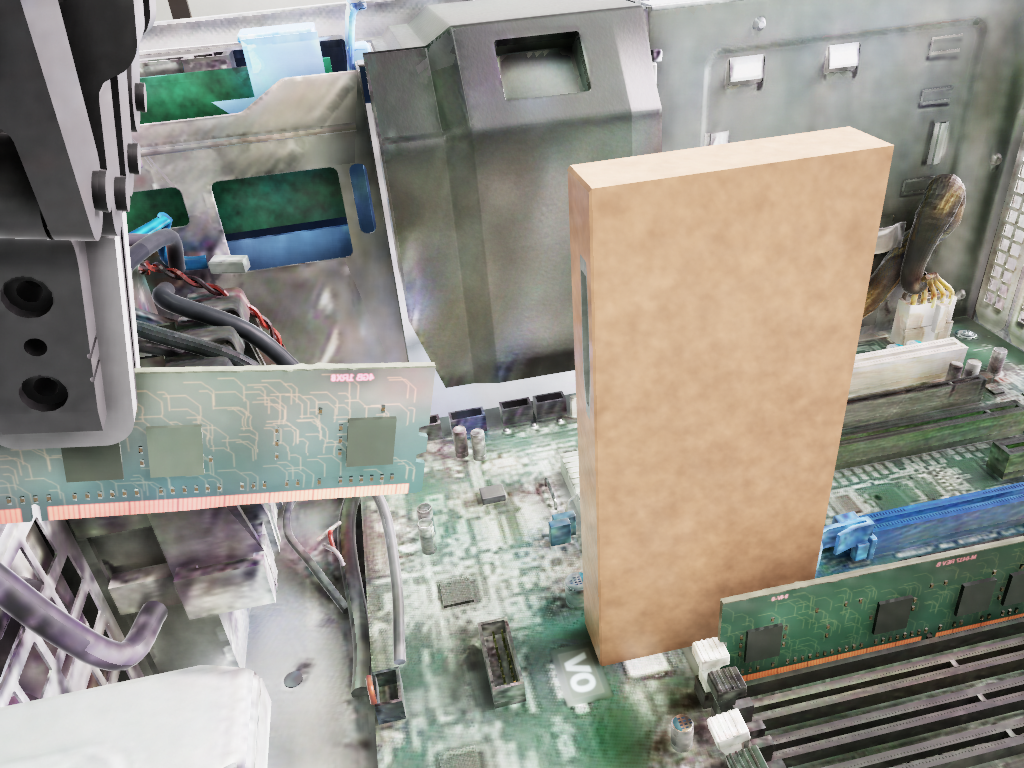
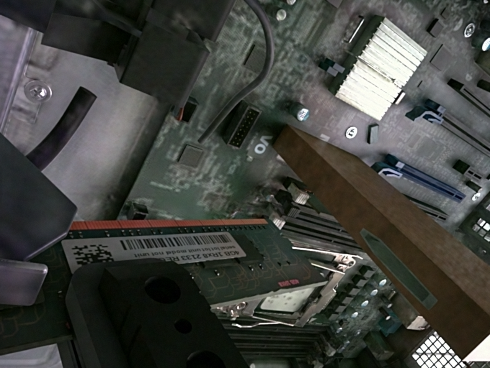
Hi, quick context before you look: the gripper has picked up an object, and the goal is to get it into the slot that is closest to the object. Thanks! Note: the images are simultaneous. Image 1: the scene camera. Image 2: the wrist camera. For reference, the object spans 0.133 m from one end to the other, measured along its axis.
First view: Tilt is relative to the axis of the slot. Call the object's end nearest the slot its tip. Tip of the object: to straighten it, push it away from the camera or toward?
Toward

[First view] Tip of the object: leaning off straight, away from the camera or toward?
Away

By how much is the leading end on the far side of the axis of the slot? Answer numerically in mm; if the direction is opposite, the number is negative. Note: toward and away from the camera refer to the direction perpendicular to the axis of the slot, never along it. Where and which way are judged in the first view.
-2

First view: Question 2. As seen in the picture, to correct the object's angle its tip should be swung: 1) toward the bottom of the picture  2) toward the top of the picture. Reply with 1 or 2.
2

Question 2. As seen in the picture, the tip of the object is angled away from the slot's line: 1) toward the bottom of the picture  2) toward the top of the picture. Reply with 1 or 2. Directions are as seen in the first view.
1

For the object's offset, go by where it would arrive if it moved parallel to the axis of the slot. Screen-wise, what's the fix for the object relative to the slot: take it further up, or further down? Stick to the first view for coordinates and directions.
Take it further up on the screen.

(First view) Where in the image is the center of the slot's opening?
(585, 342)

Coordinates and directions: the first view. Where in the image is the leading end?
(427, 430)

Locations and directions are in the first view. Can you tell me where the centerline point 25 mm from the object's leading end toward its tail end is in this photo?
(301, 436)

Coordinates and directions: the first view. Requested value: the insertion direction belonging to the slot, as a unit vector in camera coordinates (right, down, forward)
[0.98, -0.17, 0.13]

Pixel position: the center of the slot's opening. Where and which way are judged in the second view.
(393, 264)

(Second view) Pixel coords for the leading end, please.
(295, 249)

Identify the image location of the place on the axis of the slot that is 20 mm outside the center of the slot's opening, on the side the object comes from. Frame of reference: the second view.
(358, 255)

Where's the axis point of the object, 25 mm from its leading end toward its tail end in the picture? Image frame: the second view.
(239, 255)

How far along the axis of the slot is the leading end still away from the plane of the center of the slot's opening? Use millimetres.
36 mm

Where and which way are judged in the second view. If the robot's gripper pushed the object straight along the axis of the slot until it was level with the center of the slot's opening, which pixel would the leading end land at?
(363, 264)

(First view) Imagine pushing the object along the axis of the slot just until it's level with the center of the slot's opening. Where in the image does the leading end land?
(598, 399)
